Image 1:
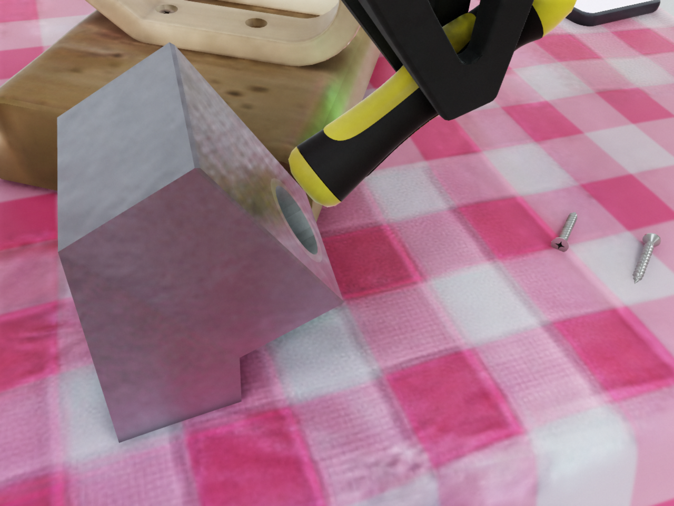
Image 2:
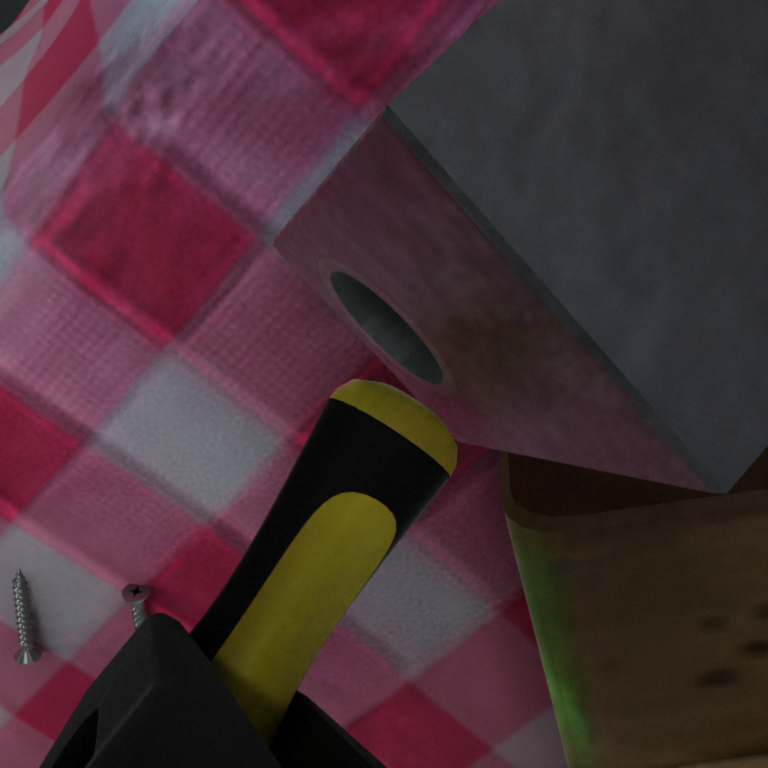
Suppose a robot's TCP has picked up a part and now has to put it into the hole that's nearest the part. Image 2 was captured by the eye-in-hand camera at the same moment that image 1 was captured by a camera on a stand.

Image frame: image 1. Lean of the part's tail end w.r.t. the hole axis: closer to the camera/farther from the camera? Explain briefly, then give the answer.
If it were straight, the part would be seen about 79° from end-on
It's seen about 84° from end-on
Its tail end leans 84 - 79 = 5° farther from the camera, so its leading end points closer to the camera
Answer: Farther
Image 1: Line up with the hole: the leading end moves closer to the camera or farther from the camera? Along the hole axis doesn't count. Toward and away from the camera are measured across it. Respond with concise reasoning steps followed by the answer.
Image 1: leading end at (303, 186), hole at (297, 220)
Image 2: leading end at (410, 405), hole at (385, 329)
Let g be the gap along the axis, d the offset away from image 1's camera, and s the offset downward in image 1
s ≈ -6.5 mm
In image 1 it looks 5.7 mm out along the axis: 0.97 g + 0.23 d = 5.7
In image 2 it looks 9.1 mm across the axis (right is positive): 0.57 d - 0.82 s = 9.1
Solving: g = 4.3 mm, d = 6.6 mm
Answer: Closer
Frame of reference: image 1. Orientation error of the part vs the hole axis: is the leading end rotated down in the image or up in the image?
Down
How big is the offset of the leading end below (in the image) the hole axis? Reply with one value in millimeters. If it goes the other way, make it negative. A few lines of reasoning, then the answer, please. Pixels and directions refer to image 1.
Leading end at (303, 186), hole at (297, 220)
Gap along the axis ≈ 4.4 mm
Pushed straight in, it lands at (289, 195)
Its miss has a component of 25.4 px up in the image
Scale that way ≈ 3.91 px/mm
Offset = 25.4 / 3.91 = 6.5 mm
Answer: -6.5
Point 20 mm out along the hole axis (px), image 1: (366, 180)
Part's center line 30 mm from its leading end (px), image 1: (394, 112)
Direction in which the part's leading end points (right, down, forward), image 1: [-0.78, 0.62, 0.12]
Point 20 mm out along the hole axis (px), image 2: (273, 441)
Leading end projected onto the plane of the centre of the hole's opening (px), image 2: (433, 381)
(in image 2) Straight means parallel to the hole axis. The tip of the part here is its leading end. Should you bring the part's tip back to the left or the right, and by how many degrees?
The right, 11°
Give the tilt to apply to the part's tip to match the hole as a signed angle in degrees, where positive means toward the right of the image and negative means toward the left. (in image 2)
+11°
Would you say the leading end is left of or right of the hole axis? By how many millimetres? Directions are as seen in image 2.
Right, 9.0 mm
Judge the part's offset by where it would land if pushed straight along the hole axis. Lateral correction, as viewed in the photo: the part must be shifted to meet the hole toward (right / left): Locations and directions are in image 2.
Left
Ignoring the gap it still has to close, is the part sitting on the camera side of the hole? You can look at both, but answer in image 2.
No
